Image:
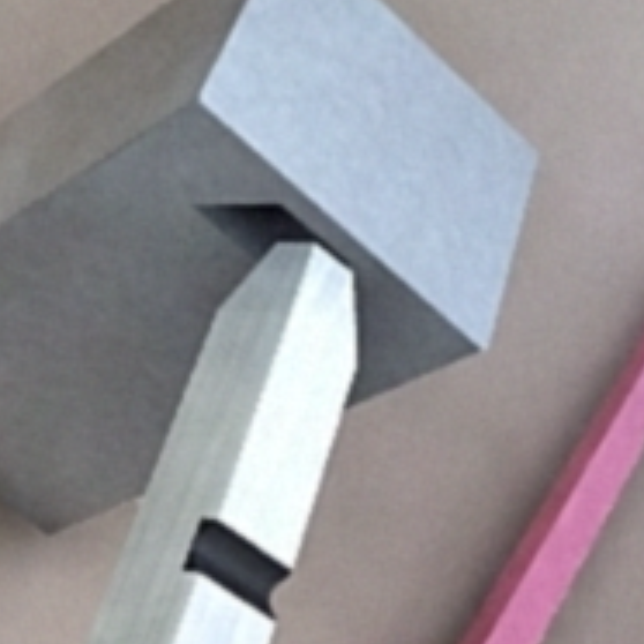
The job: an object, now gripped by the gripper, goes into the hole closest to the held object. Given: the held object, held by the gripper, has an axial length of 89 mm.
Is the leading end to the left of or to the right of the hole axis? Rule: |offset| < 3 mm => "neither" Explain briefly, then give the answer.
Leading end at (315, 256), hole at (271, 235)
Gap along the axis ≈ 2.0 mm
Pushed straight in, it lands at (320, 244)
Its miss has a component of 48.5 px to the right
Scale that way ≈ 8.36 px/mm
Offset = 48.5 / 8.36 = 5.8 mm
Final answer: Right
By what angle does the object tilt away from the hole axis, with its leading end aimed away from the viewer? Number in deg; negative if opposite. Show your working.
Leading end at (315, 256)
30 mm back along its center line: (238, 474)
If it were straight, that would be at (236, 463)
The difference has a component of 9.4 px away from the viewer
At about 5.15 px/mm, that's 9.4 / 5.15 = 1.8 mm
Its rear end leans asin(1.8 / 30) = 3° that way, so its leading end points toward the viewer
Final answer: -3
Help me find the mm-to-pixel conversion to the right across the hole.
8.3
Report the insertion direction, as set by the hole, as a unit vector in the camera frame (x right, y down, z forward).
[0.23, -0.65, 0.72]
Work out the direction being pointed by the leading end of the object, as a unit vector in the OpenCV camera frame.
[0.23, -0.70, 0.68]
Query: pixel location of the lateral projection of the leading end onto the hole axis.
(266, 247)
